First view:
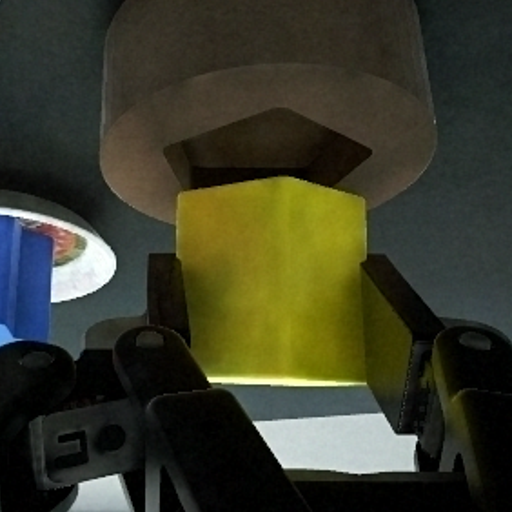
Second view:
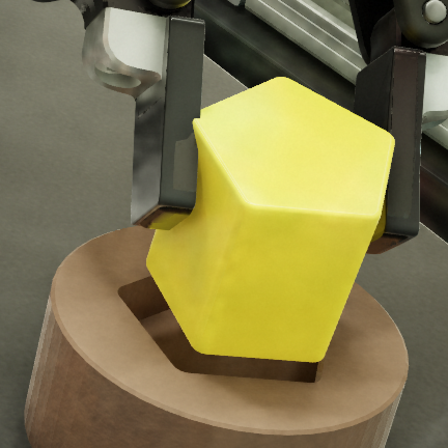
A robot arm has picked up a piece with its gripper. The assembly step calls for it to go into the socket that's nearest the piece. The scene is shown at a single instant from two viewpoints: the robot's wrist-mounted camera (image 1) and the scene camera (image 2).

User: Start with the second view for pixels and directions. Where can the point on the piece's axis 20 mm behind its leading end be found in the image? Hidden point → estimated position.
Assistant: (272, 222)
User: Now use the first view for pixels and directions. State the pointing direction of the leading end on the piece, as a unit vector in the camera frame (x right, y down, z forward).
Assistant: [0.04, -0.98, 0.20]
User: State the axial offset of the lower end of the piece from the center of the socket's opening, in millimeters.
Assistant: 7.8
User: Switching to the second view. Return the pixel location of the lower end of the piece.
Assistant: (246, 294)
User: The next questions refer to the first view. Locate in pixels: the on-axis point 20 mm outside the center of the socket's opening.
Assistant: (266, 248)
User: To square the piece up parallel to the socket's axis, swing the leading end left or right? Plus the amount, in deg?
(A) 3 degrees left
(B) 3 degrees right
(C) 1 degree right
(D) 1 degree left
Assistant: A
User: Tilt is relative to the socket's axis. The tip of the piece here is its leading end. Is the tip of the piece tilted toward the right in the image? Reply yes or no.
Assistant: yes
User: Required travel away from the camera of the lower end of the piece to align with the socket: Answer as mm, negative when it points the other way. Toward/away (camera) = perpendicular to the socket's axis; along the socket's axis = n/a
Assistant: -2.4
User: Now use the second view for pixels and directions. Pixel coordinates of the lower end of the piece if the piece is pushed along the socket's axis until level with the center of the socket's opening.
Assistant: (237, 326)
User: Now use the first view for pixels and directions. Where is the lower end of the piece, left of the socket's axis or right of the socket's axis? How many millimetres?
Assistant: 0.5 mm right
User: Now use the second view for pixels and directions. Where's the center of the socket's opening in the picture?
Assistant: (231, 320)
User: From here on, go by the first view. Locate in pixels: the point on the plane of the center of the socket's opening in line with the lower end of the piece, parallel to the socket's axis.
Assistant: (264, 172)
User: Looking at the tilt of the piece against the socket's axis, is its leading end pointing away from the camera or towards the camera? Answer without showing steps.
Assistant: Towards
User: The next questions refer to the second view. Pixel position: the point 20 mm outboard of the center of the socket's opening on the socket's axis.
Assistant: (254, 236)
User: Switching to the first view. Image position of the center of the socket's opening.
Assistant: (262, 167)
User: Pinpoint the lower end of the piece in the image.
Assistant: (266, 202)
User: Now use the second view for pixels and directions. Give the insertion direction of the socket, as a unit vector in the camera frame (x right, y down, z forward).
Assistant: [-0.21, 0.85, 0.49]
